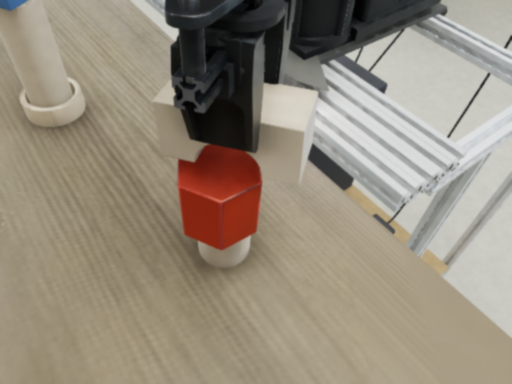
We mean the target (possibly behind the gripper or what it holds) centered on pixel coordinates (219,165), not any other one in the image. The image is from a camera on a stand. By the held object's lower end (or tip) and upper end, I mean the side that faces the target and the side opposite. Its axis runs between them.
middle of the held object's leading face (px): (238, 149)
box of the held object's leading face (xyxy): [160, 118, 312, 186]
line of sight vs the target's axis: 43.3°
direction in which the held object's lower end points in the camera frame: [-0.04, 0.70, 0.71]
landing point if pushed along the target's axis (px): (237, 165)
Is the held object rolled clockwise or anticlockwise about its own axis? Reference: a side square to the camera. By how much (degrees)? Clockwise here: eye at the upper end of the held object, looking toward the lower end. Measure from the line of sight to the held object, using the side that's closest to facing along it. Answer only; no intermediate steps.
17.5° clockwise
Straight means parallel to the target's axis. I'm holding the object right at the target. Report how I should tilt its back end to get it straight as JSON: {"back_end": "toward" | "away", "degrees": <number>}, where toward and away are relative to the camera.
{"back_end": "toward", "degrees": 5.0}
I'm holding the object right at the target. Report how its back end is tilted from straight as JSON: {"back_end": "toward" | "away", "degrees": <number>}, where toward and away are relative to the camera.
{"back_end": "away", "degrees": 5.0}
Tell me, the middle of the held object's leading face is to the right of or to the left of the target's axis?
right
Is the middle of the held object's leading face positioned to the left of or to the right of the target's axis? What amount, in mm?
8.5 mm right
